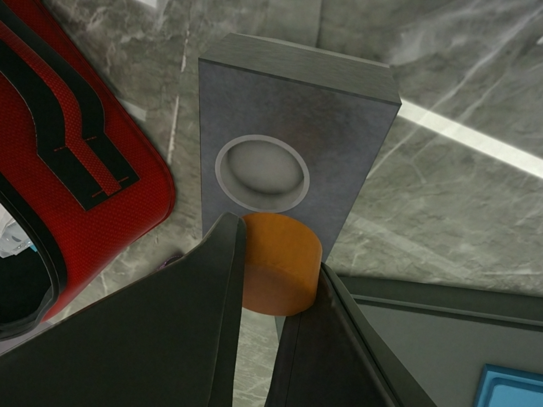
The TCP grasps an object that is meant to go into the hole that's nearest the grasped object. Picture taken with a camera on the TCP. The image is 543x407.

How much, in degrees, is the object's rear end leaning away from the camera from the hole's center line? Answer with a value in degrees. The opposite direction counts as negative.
3
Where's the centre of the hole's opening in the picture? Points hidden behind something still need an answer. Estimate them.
(261, 178)
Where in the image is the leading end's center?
(274, 245)
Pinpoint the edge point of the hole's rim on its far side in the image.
(254, 207)
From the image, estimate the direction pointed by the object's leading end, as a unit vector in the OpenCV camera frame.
[0.22, -0.68, 0.69]
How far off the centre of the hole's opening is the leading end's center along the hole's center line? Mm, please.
27.3 mm
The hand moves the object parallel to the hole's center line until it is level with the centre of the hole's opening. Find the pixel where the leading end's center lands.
(287, 188)
